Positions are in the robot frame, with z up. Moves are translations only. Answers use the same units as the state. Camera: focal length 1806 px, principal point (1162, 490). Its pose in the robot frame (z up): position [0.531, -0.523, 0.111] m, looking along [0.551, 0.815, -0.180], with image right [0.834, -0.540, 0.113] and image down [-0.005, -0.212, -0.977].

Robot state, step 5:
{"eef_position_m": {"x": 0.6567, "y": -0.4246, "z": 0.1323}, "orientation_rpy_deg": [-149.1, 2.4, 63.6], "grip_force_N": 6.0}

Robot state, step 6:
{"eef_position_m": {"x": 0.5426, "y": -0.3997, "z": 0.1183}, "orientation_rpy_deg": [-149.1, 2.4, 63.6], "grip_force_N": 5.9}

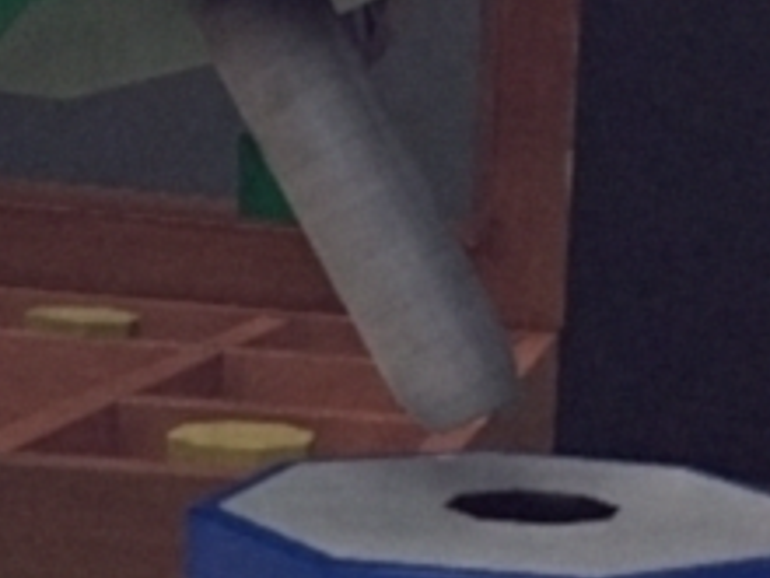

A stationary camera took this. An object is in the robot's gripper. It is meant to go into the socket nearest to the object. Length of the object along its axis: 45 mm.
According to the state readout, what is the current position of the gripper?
{"x": 0.5426, "y": -0.3997, "z": 0.1183}

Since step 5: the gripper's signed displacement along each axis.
{"x": -0.1141, "y": 0.0249, "z": -0.0140}

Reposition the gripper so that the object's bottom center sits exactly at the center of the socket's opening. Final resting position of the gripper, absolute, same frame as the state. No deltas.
{"x": 0.5463, "y": -0.3988, "z": 0.1125}

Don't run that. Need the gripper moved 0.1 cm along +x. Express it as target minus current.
{"x": 0.0010, "y": 0.0000, "z": 0.0000}
